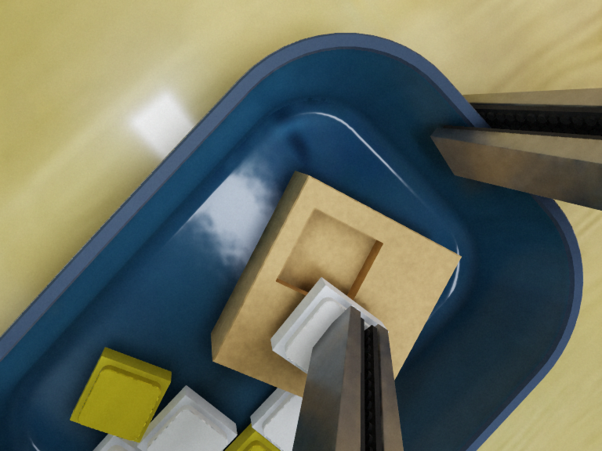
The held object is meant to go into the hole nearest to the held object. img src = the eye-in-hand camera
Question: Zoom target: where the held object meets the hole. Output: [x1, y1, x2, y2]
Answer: [180, 121, 510, 451]
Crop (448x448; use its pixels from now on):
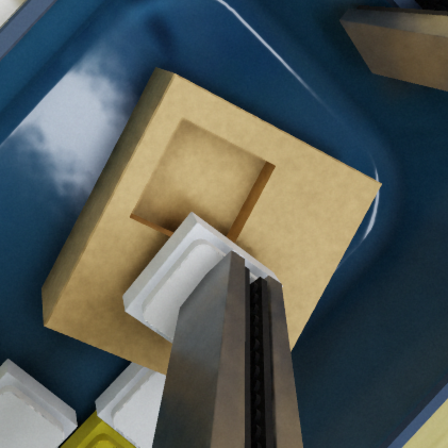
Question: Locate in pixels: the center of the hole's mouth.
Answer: (203, 191)
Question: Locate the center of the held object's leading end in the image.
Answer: (198, 284)
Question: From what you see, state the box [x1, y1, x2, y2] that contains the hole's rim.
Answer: [129, 116, 276, 261]
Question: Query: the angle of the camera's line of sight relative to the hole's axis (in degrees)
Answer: 20
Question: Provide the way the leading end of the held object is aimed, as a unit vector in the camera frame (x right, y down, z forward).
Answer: [-0.12, -0.21, 0.97]
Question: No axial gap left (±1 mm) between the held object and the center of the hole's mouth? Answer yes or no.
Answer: No
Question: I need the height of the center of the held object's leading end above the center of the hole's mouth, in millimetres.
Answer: 10
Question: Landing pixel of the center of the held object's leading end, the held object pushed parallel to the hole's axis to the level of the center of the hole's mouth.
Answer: (190, 271)
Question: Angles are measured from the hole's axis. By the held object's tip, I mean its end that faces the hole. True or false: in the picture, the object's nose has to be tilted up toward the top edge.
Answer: False
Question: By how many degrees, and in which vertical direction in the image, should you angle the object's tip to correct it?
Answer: 3° down
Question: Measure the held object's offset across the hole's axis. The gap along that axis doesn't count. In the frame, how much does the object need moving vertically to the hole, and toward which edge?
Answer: 25 mm, toward the top edge
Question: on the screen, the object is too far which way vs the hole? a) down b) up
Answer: a
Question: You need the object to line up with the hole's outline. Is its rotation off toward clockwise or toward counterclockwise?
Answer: It's off toward clockwise.
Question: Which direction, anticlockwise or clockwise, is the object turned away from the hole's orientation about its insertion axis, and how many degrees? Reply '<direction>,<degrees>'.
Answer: clockwise,10
